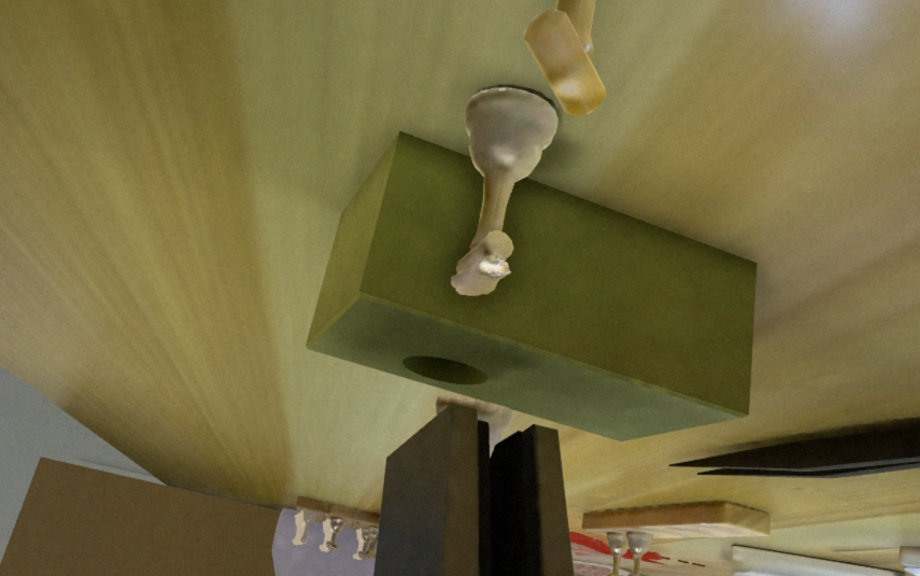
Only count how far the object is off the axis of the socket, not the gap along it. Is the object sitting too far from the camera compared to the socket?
No
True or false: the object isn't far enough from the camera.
True
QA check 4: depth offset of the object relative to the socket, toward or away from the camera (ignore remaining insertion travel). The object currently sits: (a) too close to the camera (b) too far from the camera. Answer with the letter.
a
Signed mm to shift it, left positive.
5.7 mm
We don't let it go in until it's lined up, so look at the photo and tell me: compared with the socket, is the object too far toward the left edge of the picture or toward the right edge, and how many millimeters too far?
Toward the right edge, 5.7 mm
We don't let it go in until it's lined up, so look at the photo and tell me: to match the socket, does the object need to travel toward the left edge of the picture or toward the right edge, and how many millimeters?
Toward the left edge, 5.7 mm
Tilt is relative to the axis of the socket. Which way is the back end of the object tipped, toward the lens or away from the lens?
Away from the lens
